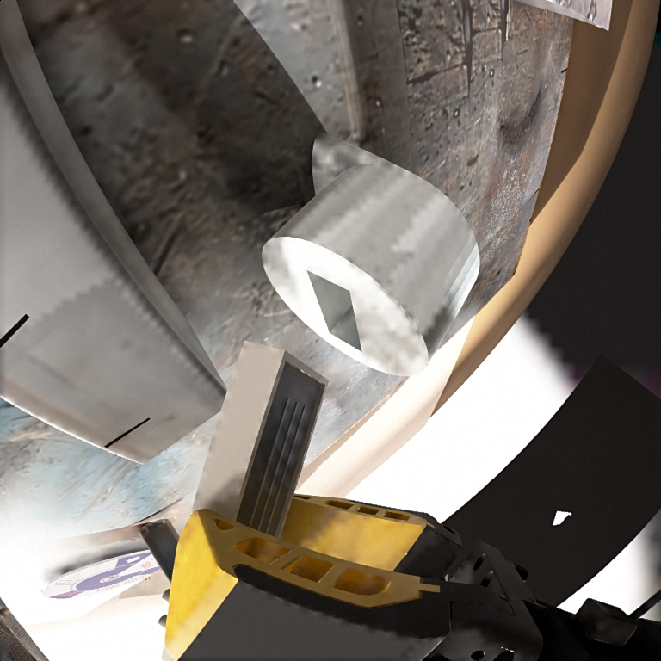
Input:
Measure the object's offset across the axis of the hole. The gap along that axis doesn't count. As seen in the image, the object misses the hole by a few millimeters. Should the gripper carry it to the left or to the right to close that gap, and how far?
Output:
To the right, 2 mm
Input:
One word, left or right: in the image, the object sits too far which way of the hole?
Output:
left
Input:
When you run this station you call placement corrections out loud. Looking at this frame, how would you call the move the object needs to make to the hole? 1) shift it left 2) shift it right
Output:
2
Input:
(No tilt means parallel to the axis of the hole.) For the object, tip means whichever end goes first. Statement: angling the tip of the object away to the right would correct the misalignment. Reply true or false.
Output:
true
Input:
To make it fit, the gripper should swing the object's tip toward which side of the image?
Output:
Right
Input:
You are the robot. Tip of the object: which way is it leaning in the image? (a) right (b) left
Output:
b
